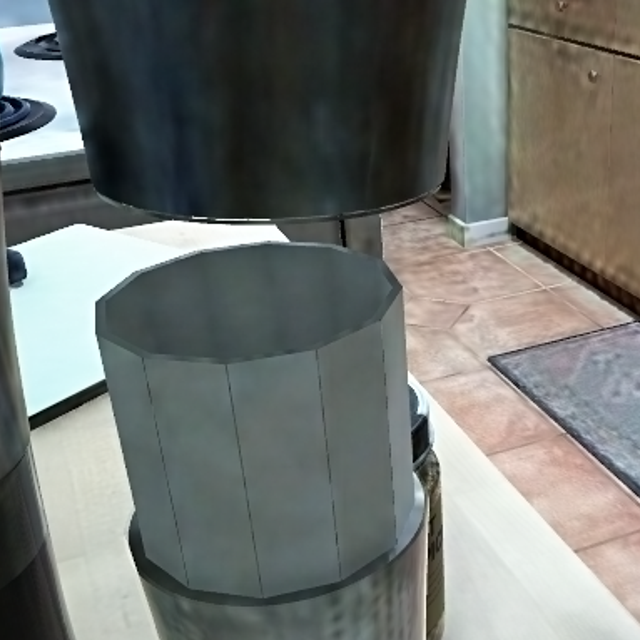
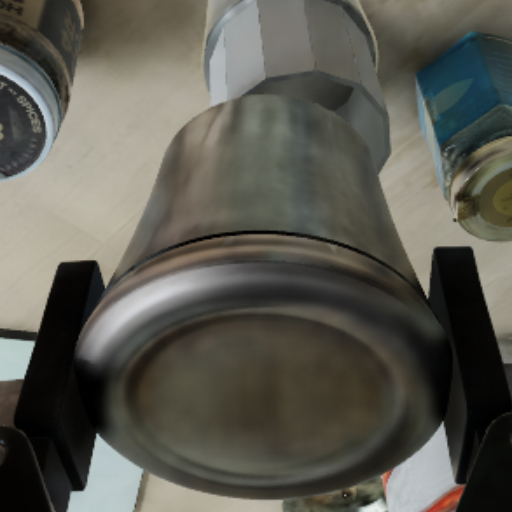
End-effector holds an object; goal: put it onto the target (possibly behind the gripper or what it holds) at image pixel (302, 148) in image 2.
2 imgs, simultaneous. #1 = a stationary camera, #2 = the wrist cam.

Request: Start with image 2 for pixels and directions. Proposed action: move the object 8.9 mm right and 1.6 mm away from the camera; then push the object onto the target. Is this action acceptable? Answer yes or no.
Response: No. Tilt the object's tail end 4 deg right and 2 deg away from the camera, pivoting on its leading end. Then make that move, and push it straight on.
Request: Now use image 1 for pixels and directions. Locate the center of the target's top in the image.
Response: [249, 294]
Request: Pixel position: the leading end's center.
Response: [273, 177]
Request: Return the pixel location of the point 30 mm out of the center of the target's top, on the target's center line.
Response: [218, 74]
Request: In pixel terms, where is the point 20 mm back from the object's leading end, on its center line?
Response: [264, 26]
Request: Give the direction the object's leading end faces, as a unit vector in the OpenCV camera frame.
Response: [-0.02, 0.90, 0.44]
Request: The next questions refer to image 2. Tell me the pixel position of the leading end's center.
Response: [268, 186]
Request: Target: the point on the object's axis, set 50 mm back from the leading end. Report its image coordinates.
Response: [264, 356]
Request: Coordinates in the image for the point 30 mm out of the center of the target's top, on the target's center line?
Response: [315, 234]
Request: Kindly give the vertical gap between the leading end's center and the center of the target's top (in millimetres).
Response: 14.1 mm
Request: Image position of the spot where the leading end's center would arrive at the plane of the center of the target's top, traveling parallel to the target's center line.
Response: [264, 148]
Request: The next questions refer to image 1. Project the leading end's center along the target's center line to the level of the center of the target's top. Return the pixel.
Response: [284, 271]
